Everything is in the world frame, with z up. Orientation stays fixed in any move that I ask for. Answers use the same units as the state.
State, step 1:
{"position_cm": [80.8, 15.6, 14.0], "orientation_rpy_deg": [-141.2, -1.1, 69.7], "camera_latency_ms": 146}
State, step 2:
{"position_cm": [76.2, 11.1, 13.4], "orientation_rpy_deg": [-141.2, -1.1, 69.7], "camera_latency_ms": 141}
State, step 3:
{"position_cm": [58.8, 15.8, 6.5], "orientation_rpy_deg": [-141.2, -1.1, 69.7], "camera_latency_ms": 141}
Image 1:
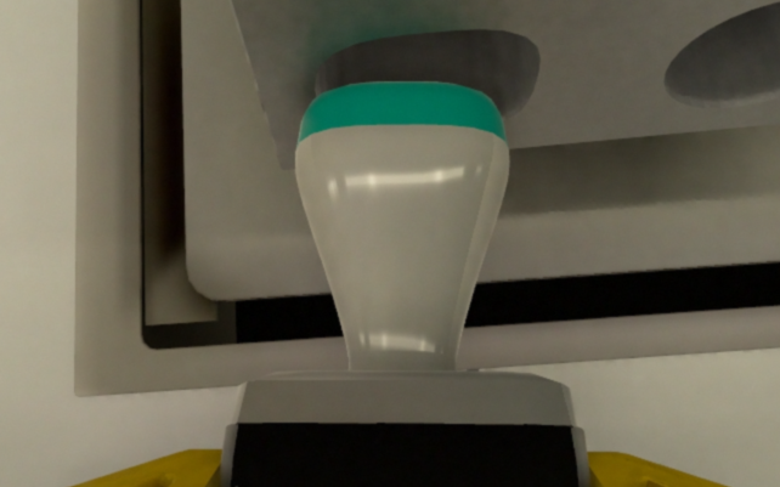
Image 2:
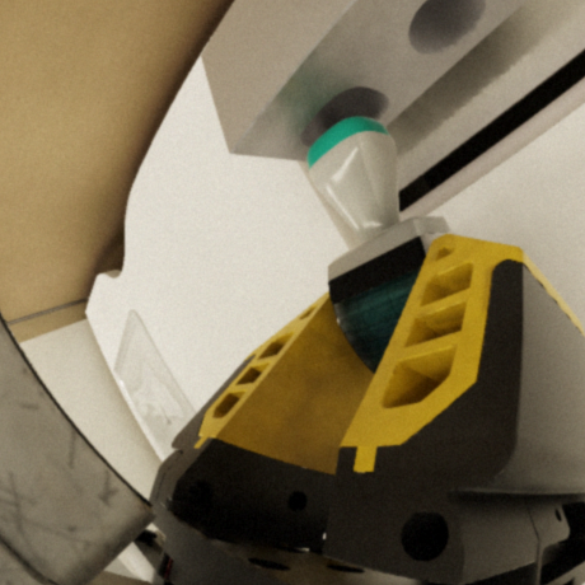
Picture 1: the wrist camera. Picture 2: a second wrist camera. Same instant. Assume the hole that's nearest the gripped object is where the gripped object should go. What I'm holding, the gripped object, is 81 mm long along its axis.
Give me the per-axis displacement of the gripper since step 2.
[-17.4, 4.7, -6.9]
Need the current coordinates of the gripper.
[58.8, 15.8, 6.5]
